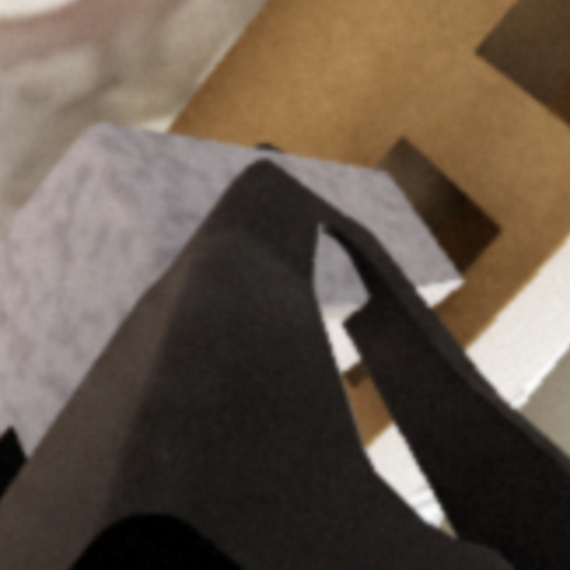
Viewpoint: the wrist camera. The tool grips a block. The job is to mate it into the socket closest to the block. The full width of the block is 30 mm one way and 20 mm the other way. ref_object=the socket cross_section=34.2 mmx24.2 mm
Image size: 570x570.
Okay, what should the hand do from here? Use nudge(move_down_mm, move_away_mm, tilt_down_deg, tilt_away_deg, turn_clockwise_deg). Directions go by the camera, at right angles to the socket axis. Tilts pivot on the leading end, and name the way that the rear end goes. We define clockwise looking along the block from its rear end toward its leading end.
nudge(-4.6, 0.0, -10, 6, -12)
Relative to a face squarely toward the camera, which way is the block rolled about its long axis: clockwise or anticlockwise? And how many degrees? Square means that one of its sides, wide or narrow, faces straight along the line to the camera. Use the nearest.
anticlockwise, 28°
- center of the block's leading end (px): [354, 283]
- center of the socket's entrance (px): [379, 260]
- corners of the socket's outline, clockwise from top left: [402, 135], [503, 229], [354, 389], [273, 285]
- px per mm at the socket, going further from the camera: 5.4
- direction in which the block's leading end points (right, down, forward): [0.50, 0.05, 0.86]
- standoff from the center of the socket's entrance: 5.2 mm
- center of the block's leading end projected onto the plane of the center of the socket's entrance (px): [370, 288]
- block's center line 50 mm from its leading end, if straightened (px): [99, 209]
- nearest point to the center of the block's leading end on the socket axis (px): [363, 254]
